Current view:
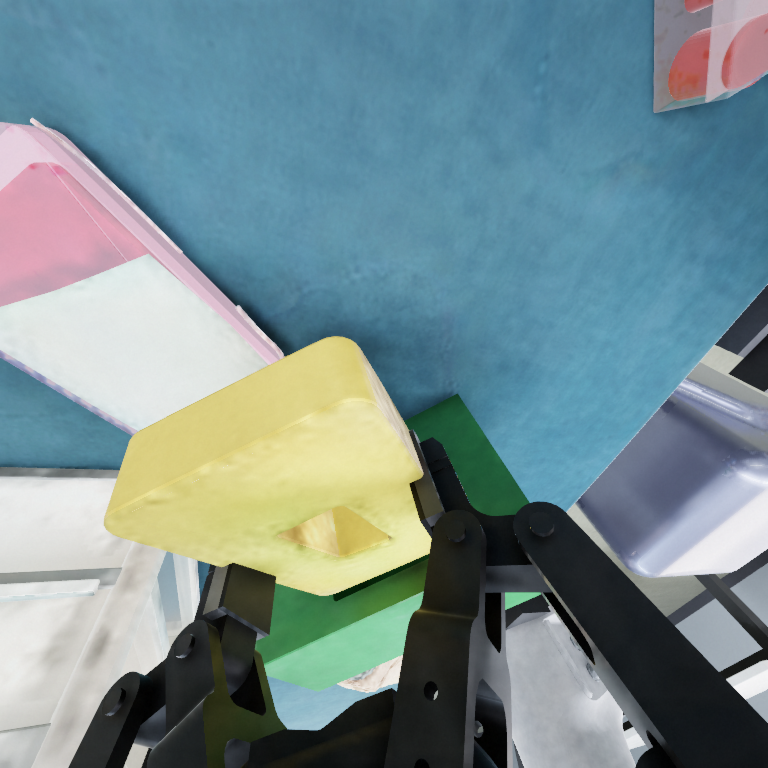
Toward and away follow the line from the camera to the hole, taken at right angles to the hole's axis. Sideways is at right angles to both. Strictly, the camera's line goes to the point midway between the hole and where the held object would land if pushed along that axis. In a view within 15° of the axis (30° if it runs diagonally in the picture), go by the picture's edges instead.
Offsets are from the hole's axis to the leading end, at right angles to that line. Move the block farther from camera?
Yes
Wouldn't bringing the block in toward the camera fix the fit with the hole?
No
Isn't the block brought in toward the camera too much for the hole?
Yes
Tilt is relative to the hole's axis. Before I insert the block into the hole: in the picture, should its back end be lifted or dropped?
Lifted
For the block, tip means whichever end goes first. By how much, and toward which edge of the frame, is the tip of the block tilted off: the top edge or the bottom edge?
4° toward the top edge
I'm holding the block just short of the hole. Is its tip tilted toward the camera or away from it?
Away from the camera.
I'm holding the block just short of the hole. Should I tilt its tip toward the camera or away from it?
Toward the camera.
